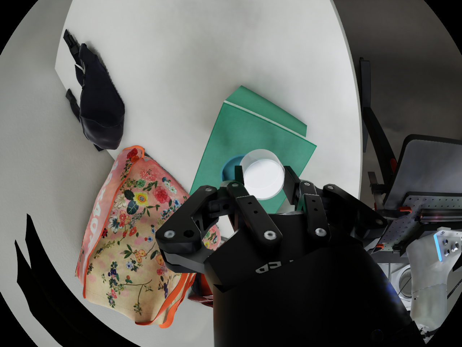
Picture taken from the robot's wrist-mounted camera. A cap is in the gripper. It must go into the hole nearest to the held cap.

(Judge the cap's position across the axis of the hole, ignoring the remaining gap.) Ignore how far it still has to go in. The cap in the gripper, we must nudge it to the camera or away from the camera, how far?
Away from the camera, 5 mm.
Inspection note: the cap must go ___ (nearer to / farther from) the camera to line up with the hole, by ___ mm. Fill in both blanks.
Farther from, 5 mm
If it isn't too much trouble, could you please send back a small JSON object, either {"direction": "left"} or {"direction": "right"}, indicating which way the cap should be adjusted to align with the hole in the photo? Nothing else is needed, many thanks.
{"direction": "left"}
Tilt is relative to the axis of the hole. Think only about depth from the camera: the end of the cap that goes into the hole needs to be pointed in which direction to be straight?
Toward the camera
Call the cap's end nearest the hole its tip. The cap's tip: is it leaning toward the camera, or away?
away
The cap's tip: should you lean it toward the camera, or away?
toward
